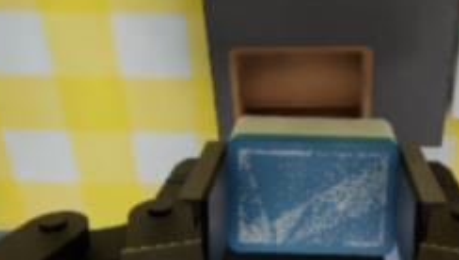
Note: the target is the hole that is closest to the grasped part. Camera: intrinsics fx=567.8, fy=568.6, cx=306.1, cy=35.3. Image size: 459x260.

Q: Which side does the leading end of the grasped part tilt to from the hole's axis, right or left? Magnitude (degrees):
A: Right, 0.8 degrees
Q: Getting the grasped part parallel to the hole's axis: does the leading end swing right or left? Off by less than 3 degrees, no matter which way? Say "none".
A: none
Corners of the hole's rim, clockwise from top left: (235, 52), (366, 50), (362, 126), (241, 127)
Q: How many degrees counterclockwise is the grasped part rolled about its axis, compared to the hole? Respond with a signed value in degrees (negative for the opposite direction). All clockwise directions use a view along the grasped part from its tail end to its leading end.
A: -1.9
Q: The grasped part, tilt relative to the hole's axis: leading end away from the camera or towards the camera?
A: Away
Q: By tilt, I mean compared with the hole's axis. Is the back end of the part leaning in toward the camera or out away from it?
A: toward
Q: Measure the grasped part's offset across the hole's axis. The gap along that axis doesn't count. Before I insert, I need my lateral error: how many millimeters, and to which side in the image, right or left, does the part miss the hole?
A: 4 mm, right
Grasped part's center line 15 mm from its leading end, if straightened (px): (312, 207)
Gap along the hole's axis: 39 mm
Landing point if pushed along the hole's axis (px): (311, 86)
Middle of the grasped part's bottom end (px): (312, 166)
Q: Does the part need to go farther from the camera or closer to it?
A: Farther from the camera, by 2 mm.
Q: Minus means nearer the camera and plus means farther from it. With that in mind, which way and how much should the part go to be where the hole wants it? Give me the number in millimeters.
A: +2 mm
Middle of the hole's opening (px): (301, 90)
